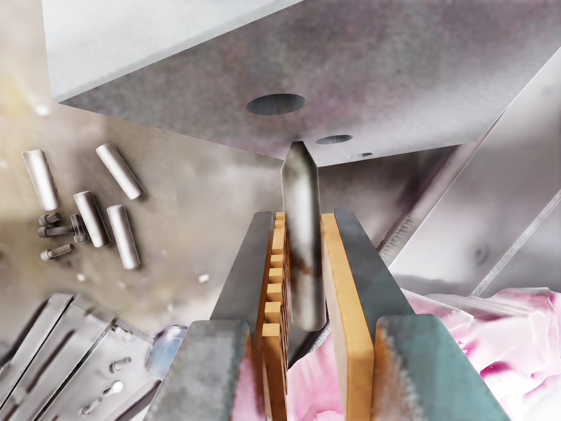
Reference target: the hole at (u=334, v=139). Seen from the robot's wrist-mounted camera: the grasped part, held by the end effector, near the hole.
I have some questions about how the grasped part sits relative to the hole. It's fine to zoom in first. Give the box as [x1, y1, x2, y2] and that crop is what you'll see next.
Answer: [170, 60, 400, 290]
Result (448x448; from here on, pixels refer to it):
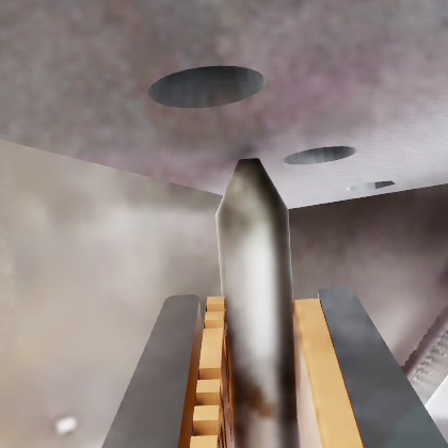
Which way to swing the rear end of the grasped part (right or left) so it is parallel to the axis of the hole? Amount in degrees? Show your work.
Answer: Leading end at (248, 159)
30 mm back along its center line: (264, 409)
If it were straight, that would be at (274, 420)
The difference has a component of 11.8 px left
At about 8.46 px/mm, that's 11.8 / 8.46 = 1.4 mm
Its rear end leans asin(1.4 / 30) = 3° that way, so its leading end points right
Answer: 3° right
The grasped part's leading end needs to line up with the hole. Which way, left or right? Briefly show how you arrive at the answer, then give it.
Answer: Leading end at (248, 159), hole at (319, 156)
Gap along the axis ≈ 0.9 mm
Pushed straight in, it lands at (247, 151)
Its miss has a component of 71.1 px left
Scale that way ≈ 8.44 px/mm
Offset = 71.1 / 8.44 = 8.4 mm
Answer: Right
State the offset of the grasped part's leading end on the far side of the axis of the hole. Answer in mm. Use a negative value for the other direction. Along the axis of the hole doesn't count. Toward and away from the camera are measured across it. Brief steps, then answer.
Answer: Leading end at (248, 159), hole at (319, 156)
Gap along the axis ≈ 0.9 mm
Pushed straight in, it lands at (247, 151)
Its miss has a component of 14.2 px closer to the camera
Scale that way ≈ 1.84 px/mm
Offset = 14.2 / 1.84 = 7.7 mm
Answer: -7.7
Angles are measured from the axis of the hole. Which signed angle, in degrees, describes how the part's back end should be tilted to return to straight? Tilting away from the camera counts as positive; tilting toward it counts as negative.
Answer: -9°
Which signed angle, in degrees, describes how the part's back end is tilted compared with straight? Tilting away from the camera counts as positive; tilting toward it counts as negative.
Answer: +9°
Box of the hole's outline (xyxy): [282, 146, 357, 164]
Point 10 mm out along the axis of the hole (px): (327, 235)
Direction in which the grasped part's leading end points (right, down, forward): [-0.07, -0.98, -0.16]
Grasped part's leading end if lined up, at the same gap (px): (320, 163)
